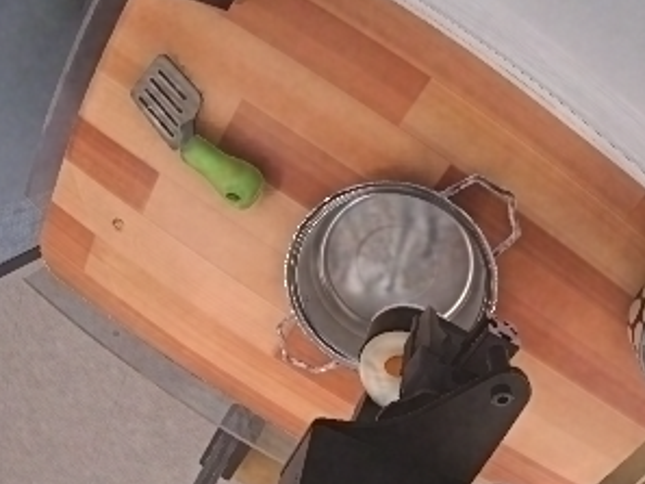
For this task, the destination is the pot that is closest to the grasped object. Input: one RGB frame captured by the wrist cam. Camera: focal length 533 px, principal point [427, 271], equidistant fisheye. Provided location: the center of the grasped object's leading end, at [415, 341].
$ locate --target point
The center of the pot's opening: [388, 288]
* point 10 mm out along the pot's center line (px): [385, 297]
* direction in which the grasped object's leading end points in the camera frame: [0.07, -0.39, 0.92]
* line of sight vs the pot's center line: 25°
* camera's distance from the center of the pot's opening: 24.2 cm
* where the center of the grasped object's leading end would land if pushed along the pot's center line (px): [422, 300]
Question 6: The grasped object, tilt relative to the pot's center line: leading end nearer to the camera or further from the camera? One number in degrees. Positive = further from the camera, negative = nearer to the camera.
-1
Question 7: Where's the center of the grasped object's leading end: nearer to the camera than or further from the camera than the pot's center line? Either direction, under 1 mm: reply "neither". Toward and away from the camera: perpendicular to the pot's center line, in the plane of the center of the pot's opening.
further
